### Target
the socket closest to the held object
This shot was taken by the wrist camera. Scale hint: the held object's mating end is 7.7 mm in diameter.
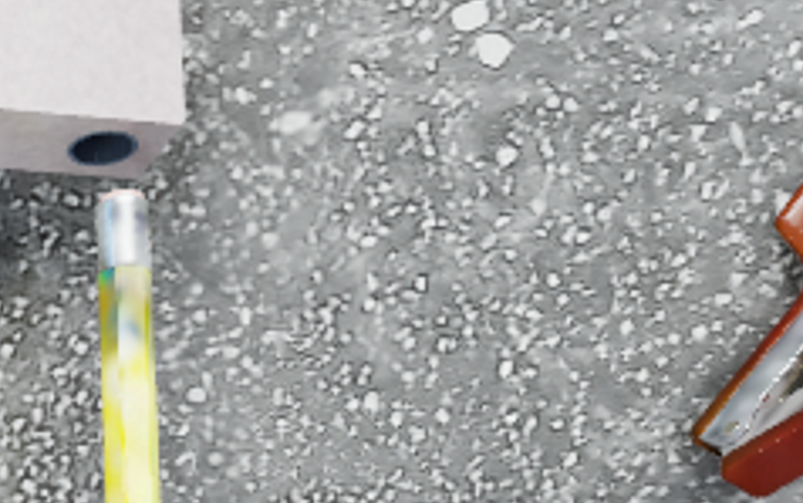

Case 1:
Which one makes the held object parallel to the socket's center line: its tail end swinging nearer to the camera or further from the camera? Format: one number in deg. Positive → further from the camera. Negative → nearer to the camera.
-1
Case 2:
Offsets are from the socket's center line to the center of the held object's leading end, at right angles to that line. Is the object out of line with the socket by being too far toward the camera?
No
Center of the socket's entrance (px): (102, 148)
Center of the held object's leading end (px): (119, 196)
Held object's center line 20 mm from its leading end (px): (124, 333)
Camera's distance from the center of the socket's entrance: 19.4 cm
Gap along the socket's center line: 6.4 mm
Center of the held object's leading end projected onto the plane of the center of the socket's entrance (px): (117, 153)
